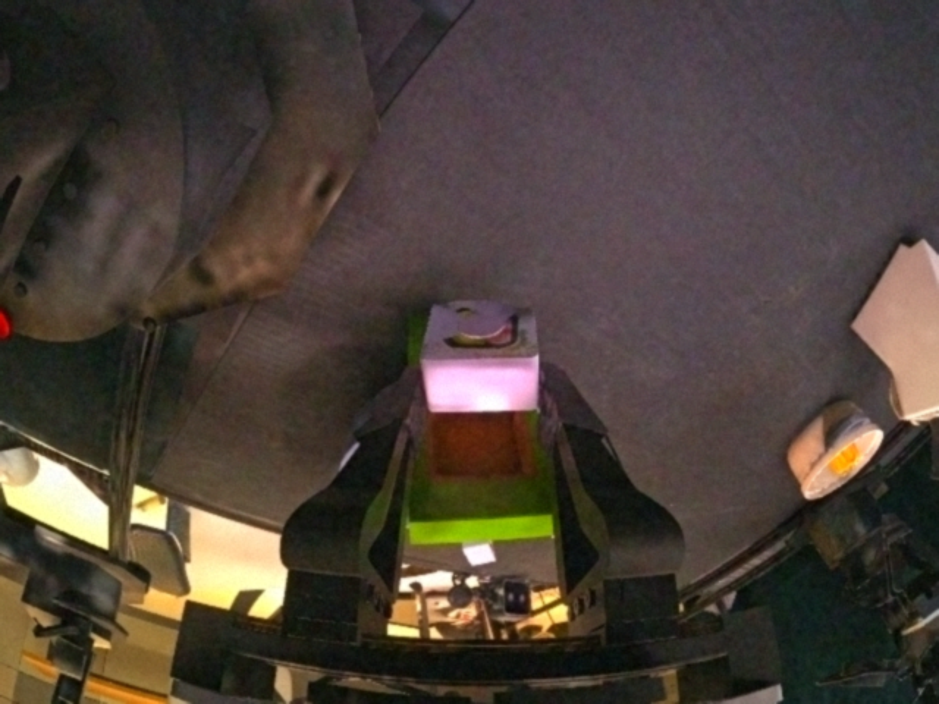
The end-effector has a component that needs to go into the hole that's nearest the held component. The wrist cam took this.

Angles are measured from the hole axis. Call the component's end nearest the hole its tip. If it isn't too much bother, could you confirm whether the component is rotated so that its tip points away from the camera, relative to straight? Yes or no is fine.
No
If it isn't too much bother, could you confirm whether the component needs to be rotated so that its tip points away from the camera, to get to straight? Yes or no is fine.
Yes
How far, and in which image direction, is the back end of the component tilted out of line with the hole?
9° to the left
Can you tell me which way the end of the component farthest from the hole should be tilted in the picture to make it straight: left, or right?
Right
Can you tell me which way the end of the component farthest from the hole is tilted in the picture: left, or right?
Left
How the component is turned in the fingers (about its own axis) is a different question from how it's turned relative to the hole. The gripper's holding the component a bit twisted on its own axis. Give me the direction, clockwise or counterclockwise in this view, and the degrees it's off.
Clockwise, 3°
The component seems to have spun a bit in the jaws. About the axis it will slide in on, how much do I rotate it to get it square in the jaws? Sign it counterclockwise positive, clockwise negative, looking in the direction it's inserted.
3°
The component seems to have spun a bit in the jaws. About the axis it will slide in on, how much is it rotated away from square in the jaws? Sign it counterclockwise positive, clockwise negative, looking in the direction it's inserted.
-3°
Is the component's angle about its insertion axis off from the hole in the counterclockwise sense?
No.
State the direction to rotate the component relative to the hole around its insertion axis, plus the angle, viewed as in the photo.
counterclockwise, 9°
